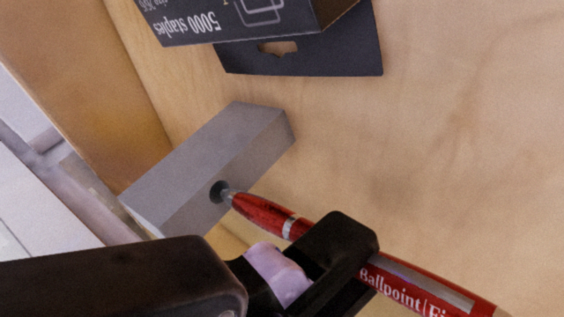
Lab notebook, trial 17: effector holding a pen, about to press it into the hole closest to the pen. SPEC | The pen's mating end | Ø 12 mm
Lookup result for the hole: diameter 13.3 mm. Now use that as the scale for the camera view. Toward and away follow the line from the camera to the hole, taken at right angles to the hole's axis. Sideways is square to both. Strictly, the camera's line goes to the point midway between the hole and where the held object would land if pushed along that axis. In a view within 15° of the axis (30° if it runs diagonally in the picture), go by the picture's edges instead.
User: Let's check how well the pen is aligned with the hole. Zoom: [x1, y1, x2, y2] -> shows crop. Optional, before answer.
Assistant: [170, 150, 280, 260]
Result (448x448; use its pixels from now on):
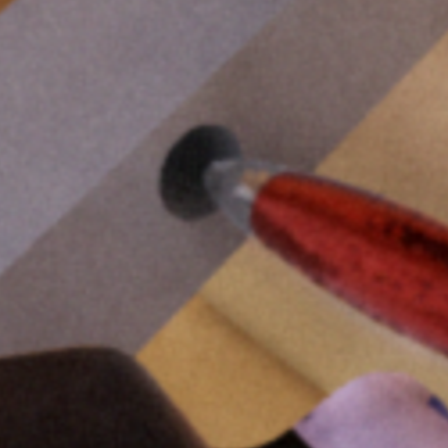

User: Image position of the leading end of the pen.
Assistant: (215, 174)

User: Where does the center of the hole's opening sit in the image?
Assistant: (201, 172)

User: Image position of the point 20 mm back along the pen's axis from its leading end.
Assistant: (306, 220)

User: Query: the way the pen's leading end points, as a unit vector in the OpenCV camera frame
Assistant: [-0.67, -0.20, 0.71]

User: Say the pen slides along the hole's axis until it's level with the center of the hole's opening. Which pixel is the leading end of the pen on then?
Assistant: (202, 168)

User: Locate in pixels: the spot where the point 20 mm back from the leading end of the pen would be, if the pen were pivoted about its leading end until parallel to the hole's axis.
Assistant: (316, 223)

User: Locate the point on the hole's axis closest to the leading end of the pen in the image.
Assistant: (214, 178)

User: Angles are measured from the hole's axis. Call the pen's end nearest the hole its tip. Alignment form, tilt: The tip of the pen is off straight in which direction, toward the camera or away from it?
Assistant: The tip is off straight by 5° away from the camera.

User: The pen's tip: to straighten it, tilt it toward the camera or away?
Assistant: Toward, by 5°.
